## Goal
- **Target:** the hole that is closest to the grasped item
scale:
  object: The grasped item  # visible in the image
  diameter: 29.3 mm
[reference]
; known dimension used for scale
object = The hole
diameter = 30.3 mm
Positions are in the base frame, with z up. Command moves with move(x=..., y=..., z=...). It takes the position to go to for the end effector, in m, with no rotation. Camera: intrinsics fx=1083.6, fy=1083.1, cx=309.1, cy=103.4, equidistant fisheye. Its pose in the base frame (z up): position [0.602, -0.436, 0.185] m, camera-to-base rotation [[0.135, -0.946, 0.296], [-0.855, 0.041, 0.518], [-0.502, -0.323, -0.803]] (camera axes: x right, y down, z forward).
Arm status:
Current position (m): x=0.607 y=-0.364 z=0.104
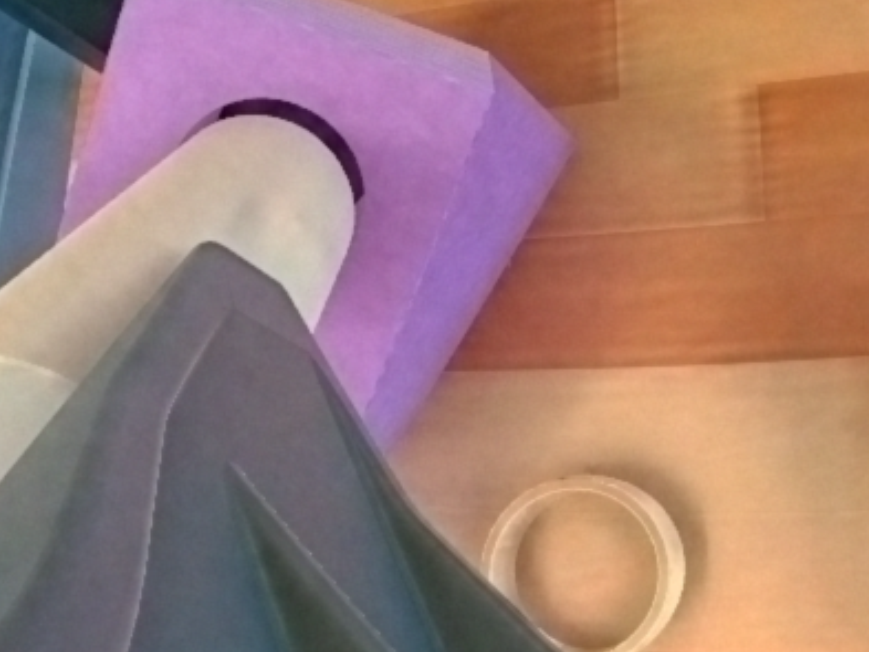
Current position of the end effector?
x=0.607 y=-0.364 z=0.104
